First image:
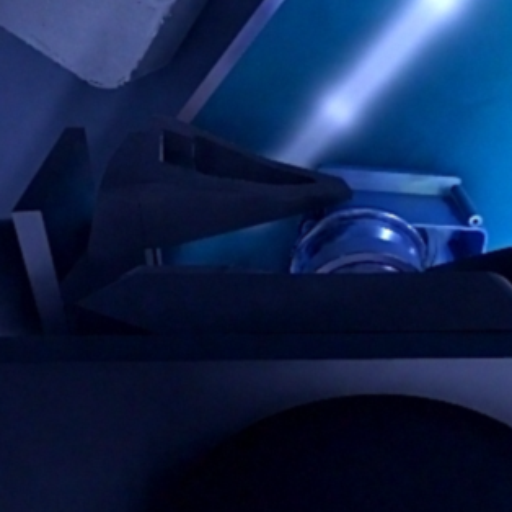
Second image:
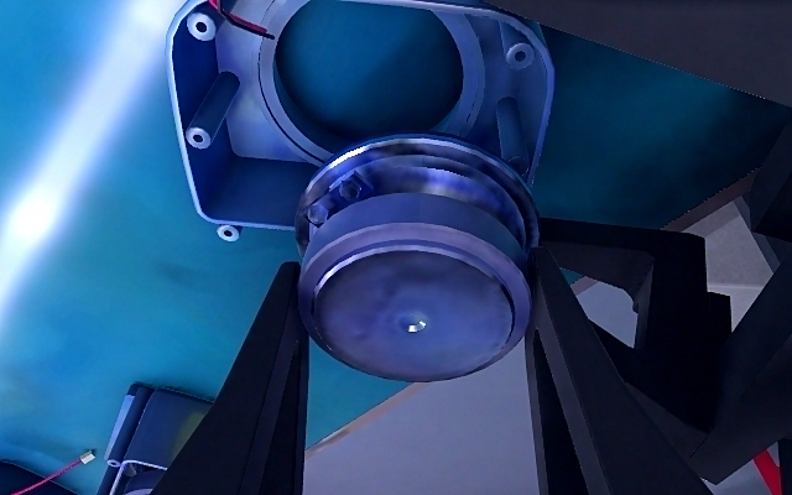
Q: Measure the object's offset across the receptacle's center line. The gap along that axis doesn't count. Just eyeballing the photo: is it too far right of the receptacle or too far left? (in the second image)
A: It's too far right.

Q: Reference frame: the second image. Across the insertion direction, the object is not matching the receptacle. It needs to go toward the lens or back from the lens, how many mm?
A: Toward the lens, 16.1 mm.

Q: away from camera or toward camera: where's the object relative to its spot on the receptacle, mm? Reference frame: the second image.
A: away from camera, 16.1 mm

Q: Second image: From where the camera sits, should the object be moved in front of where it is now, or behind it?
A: in front
